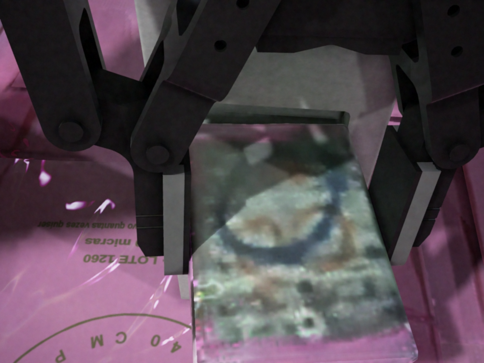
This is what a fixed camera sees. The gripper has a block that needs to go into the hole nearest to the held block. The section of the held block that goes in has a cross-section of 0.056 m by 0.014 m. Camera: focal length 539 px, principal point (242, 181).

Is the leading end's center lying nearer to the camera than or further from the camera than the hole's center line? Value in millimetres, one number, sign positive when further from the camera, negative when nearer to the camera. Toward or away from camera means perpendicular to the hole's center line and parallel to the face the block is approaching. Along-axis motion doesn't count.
+1.5
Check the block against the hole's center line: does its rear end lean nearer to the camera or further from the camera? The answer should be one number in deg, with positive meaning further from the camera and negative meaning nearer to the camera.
+1
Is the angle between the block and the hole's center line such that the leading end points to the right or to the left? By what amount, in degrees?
10° left
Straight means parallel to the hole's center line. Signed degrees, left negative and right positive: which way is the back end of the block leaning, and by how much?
+10°
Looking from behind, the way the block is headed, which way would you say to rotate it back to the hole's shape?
Counterclockwise.
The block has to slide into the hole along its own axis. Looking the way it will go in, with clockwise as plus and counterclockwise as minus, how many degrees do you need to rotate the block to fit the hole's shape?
-5°
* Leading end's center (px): (264, 134)
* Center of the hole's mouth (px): (265, 121)
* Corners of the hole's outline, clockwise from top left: (181, 100), (351, 111), (344, 141), (184, 131)
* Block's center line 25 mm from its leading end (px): (274, 193)
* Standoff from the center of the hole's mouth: 4.7 mm
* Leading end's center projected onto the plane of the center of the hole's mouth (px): (265, 124)
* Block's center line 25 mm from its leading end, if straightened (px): (260, 192)
